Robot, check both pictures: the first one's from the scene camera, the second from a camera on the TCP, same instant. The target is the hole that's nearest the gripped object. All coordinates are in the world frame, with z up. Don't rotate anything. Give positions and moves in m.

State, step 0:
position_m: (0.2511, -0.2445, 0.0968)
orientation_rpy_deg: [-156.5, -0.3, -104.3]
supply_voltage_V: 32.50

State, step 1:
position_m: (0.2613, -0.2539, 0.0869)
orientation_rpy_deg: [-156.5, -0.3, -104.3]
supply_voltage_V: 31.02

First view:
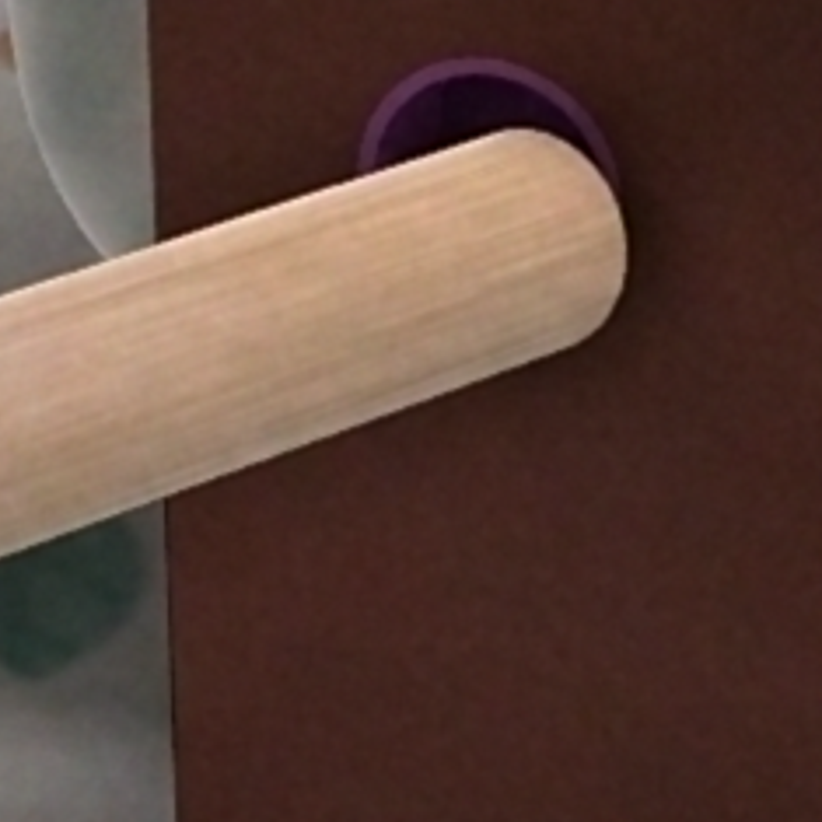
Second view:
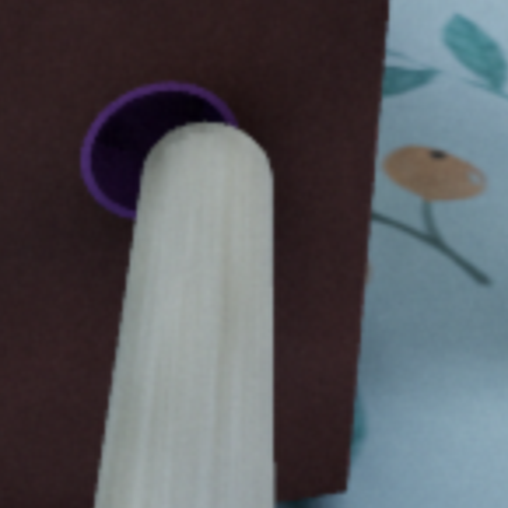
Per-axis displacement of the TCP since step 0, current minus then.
(0.0102, -0.0094, -0.0099)

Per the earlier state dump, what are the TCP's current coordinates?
(0.2613, -0.2539, 0.0869)

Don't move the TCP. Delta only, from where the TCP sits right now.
(0.0000, 0.0000, 0.0000)
